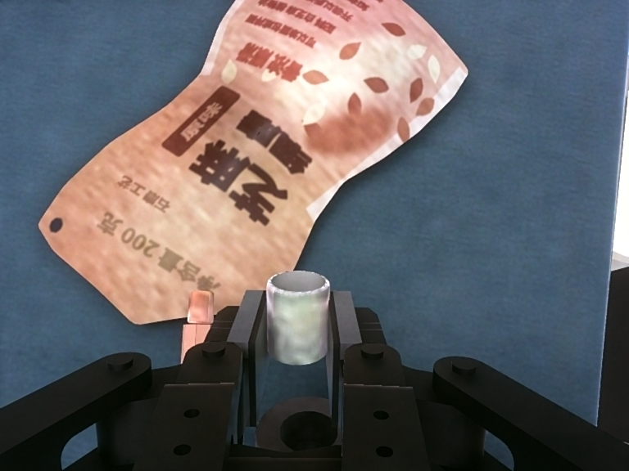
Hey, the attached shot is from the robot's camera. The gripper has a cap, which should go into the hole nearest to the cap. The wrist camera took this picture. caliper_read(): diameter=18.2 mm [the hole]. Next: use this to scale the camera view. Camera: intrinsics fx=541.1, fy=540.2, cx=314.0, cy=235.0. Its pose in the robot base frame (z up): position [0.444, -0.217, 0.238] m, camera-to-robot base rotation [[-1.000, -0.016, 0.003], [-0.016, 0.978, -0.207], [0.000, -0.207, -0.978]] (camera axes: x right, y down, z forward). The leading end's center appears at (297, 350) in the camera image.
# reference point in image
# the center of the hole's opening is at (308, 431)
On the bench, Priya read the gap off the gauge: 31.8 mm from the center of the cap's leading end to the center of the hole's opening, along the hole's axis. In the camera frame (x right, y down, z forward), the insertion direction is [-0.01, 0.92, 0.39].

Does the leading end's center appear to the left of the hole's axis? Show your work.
Leading end at (297, 350), hole at (308, 431)
Gap along the axis ≈ 31.8 mm
Pushed straight in, it lands at (297, 436)
Its miss has a component of 11.2 px left
Scale that way ≈ 3.21 px/mm
Offset = 11.2 / 3.21 = 3.5 mm
=> yes

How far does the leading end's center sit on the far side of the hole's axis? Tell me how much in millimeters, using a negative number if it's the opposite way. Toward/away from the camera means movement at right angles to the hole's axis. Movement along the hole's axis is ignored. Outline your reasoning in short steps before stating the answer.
Leading end at (297, 350), hole at (308, 431)
Gap along the axis ≈ 31.8 mm
Pushed straight in, it lands at (297, 436)
Its miss has a component of 5.2 px to the near side
Scale that way ≈ 2.33 px/mm
Offset = 5.2 / 2.33 = 2.2 mm
=> -2.2

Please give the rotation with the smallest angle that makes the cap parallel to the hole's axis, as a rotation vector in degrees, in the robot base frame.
[-6, 0, 0]

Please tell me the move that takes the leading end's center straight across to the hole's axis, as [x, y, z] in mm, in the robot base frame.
[-3.4, -1.3, -1.9]

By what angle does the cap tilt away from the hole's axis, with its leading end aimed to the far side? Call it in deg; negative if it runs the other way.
-6

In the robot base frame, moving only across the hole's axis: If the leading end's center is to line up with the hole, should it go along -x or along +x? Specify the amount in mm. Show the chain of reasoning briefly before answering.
Move right ≈ 3.5 mm, along [-1.00, -0.01, -0.02]
Move to the far side ≈ 2.3 mm, along [0.02, -0.57, -0.82]
x: 3.5 × -1.0 + 2.3 × 0.02 = -3.5 mm
=> -x, 3.5 mm

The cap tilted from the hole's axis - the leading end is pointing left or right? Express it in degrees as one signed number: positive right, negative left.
0
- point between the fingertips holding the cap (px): (297, 331)
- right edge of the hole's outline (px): (338, 431)
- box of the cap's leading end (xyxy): [266, 336, 327, 366]
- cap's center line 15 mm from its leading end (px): (298, 302)
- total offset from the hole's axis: 4.2 mm
